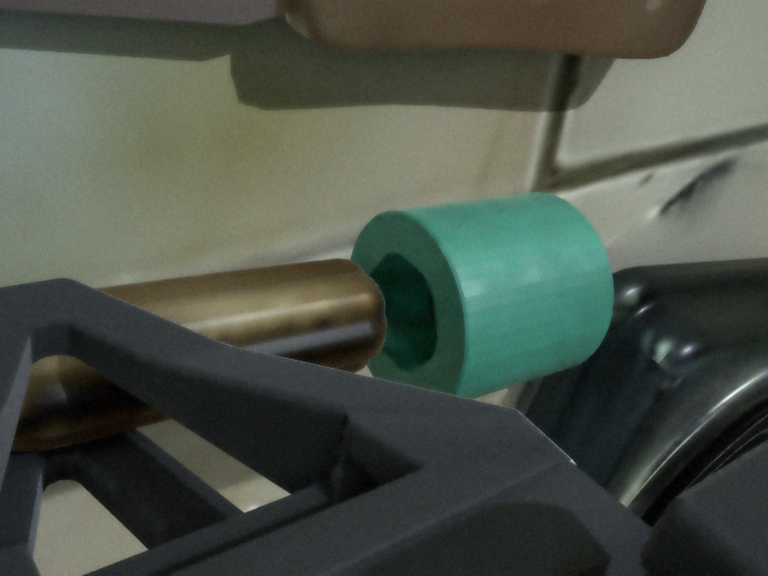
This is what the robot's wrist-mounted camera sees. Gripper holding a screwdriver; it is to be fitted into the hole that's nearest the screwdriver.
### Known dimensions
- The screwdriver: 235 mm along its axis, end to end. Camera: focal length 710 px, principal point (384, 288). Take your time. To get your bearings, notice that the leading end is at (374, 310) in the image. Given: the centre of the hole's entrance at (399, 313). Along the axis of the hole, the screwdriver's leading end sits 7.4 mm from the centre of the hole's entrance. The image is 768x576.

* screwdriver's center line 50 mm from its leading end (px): (108, 358)
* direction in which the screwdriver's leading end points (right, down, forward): [0.85, -0.14, 0.51]
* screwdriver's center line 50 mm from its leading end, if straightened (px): (112, 366)
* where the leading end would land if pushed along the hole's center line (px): (404, 303)
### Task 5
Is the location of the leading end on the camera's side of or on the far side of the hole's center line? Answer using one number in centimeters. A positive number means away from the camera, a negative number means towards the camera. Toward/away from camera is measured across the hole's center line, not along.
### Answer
-0.25
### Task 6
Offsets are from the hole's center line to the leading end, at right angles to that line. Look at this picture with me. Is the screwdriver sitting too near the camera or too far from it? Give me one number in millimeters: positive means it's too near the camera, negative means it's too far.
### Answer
+2.5 mm
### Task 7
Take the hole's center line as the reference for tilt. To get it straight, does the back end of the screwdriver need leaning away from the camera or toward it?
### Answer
Toward the camera
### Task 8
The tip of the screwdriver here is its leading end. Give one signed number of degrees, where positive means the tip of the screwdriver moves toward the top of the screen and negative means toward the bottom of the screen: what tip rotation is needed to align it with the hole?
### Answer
2
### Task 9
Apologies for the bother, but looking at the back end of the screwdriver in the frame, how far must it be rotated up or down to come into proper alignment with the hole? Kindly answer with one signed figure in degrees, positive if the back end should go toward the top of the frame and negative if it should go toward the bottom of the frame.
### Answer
-2°
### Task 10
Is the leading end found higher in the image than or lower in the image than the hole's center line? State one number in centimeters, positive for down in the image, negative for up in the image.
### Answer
-0.16
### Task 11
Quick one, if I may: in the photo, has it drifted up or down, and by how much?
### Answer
Up, 1.6 mm
